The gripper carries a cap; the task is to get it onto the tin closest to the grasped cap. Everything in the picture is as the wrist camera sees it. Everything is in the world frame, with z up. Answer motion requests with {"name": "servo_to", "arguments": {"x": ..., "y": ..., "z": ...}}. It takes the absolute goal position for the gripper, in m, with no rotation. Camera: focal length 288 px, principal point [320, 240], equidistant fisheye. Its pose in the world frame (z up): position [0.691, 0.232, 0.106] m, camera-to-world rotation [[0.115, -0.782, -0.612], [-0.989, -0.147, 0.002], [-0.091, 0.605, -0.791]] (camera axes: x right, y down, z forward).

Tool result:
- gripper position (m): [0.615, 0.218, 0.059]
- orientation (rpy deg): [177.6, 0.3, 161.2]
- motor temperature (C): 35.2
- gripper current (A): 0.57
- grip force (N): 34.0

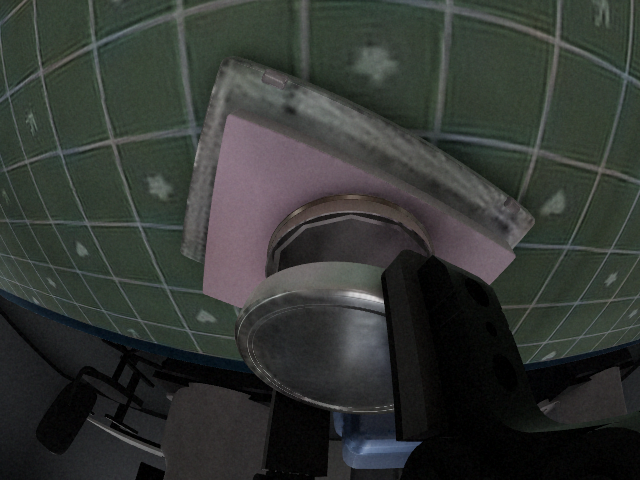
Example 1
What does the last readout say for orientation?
[177.6, 0.3, 161.2]

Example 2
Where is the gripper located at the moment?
[0.615, 0.218, 0.059]
